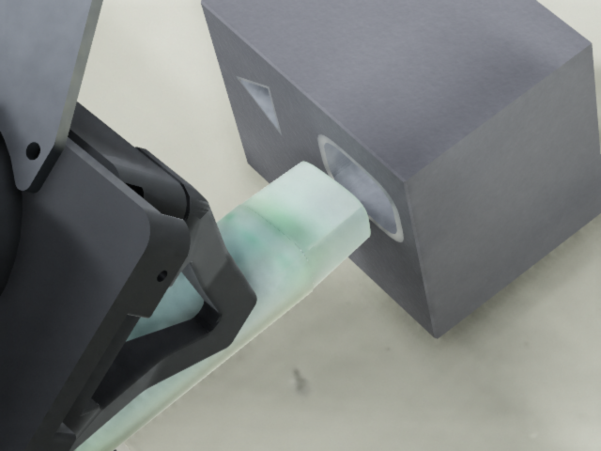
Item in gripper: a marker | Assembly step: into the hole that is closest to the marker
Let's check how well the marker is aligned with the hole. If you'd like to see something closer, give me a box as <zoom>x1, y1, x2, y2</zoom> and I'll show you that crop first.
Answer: <zoom>90, 50, 430, 390</zoom>
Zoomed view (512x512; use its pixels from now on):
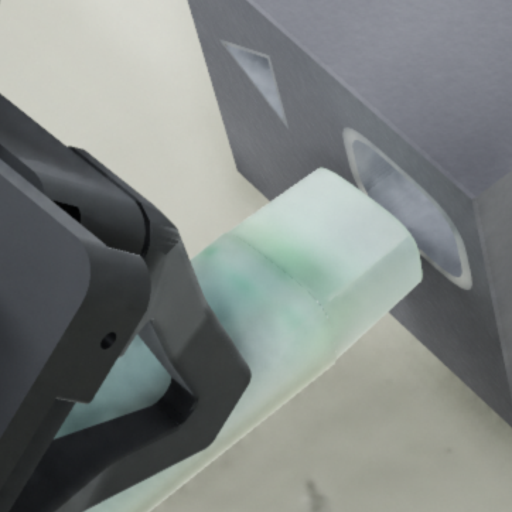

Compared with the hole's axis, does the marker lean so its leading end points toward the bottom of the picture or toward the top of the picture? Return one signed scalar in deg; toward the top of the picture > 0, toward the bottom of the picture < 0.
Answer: 2

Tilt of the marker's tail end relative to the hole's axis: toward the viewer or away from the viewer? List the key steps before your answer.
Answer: Leading end at (369, 225)
30 mm back along its center line: (233, 334)
If it were straight, that would be at (224, 331)
The difference has a component of 4.7 px toward the viewer
At about 1.46 px/mm, that's 4.7 / 1.46 = 3.2 mm
Its tail end leans asin(3.2 / 30) = 6° that way, so its leading end points away from the viewer
Answer: Toward

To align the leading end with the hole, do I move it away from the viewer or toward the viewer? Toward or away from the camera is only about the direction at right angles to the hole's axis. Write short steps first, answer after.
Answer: Leading end at (369, 225), hole at (406, 208)
Gap along the axis ≈ 7.3 mm
Pushed straight in, it lands at (403, 199)
Its miss has a component of 3.0 px toward the viewer
Scale that way ≈ 1.83 px/mm
Offset = 3.0 / 1.83 = 1.6 mm
Answer: Away

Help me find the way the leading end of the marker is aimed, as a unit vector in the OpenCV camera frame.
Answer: [0.72, -0.58, 0.37]

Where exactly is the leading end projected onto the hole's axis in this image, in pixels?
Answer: (372, 234)

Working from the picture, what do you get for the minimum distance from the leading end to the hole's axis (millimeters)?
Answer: 2.2 mm
